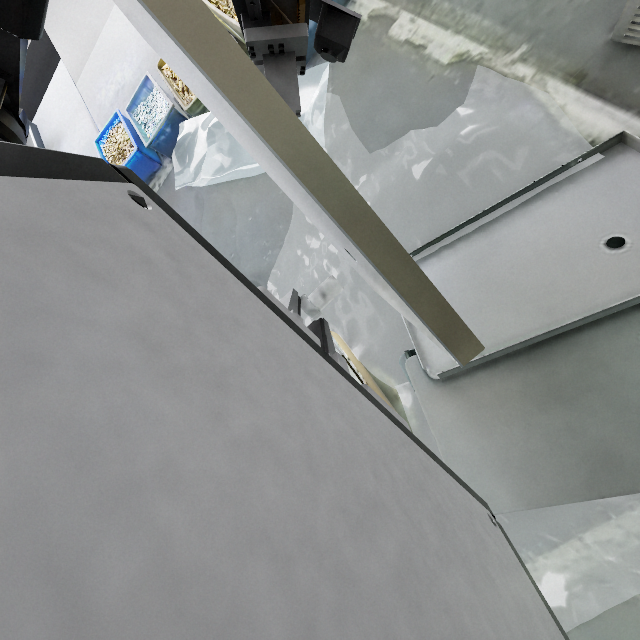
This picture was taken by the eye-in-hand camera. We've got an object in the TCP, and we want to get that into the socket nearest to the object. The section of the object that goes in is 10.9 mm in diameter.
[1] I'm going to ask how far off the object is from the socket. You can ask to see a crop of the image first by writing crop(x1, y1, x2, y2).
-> crop(280, 230, 380, 330)
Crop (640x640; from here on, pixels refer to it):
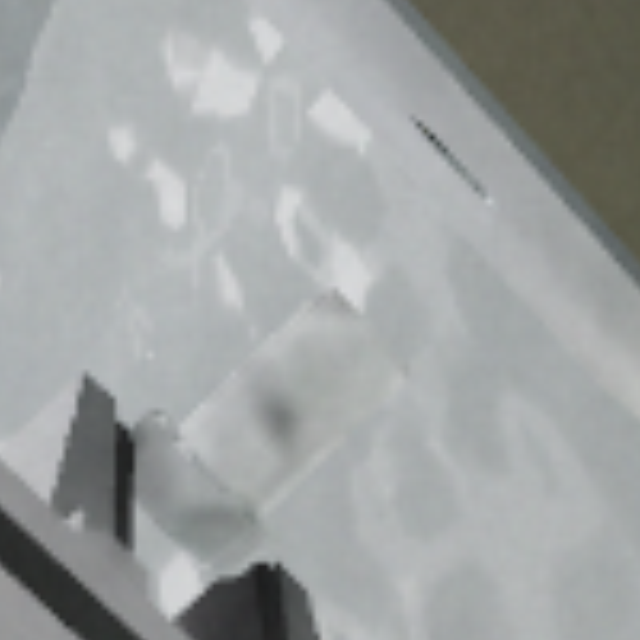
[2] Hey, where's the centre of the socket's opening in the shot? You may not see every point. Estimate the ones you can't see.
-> [455, 162]
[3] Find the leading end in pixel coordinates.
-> [372, 327]
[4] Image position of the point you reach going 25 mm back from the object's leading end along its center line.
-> [168, 521]
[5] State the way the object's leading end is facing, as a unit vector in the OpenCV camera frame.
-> [0.72, -0.68, -0.12]
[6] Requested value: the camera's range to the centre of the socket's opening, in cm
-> 17.3 cm
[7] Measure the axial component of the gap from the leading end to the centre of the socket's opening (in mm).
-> 15.0 mm
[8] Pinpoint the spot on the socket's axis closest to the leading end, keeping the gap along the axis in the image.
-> [331, 283]
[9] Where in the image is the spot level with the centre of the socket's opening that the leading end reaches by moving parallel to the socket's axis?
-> [498, 206]
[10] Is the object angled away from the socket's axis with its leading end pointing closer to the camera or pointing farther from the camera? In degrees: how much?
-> farther, 2.3 deg
